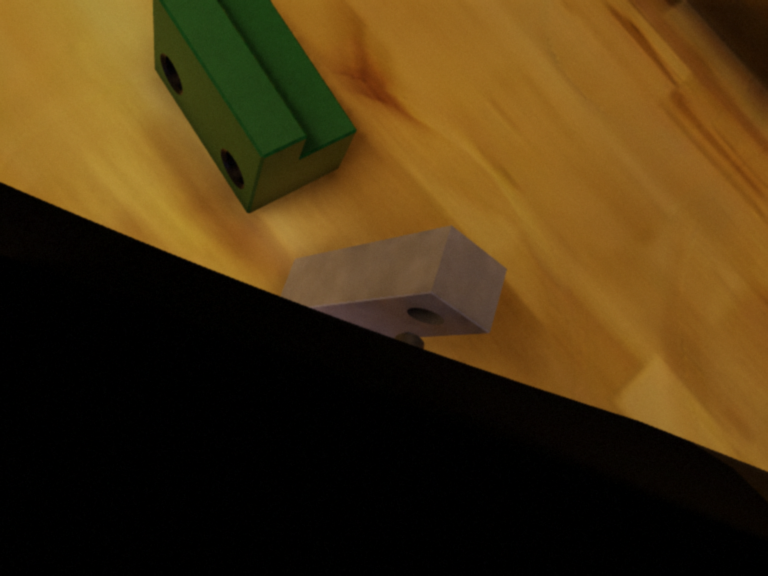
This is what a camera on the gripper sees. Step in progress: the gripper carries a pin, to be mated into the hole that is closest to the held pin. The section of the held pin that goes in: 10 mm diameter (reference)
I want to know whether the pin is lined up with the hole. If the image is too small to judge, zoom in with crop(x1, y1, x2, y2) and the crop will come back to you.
crop(380, 260, 480, 360)
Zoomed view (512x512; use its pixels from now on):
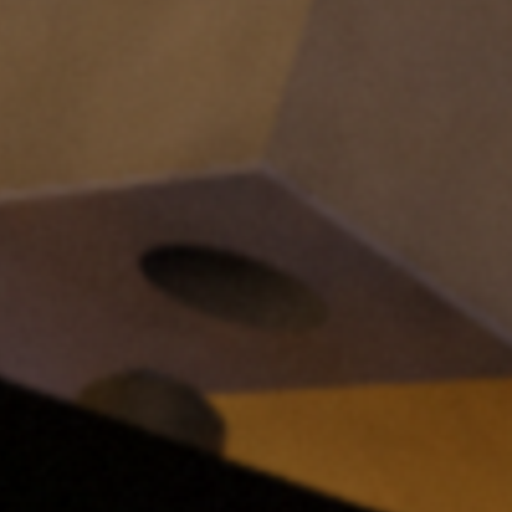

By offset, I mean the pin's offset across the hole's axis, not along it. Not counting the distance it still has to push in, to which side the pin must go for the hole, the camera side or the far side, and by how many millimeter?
To the far side, 3 mm.

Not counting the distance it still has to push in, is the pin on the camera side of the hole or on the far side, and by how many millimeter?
On the camera side, 3 mm.

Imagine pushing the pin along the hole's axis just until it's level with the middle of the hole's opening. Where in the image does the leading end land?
(198, 263)

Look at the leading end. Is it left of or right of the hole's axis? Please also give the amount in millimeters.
3 mm left

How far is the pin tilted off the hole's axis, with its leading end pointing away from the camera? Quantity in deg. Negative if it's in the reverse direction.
+15

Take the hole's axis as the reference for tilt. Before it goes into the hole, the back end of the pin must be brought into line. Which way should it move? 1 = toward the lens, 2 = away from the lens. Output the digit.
2

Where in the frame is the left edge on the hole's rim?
(139, 259)

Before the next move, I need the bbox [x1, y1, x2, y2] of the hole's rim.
[139, 244, 328, 331]

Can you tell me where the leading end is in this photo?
(154, 402)

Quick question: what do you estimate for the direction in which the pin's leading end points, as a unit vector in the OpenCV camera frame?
[0.22, -0.77, 0.60]

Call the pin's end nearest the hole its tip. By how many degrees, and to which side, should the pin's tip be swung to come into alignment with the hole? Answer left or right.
3 degrees, right

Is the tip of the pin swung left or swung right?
It's swung left.

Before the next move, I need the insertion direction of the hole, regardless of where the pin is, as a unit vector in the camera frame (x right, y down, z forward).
[0.30, -0.88, 0.36]

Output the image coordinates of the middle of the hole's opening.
(233, 288)

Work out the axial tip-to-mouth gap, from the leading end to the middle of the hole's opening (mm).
10

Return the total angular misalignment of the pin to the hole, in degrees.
16
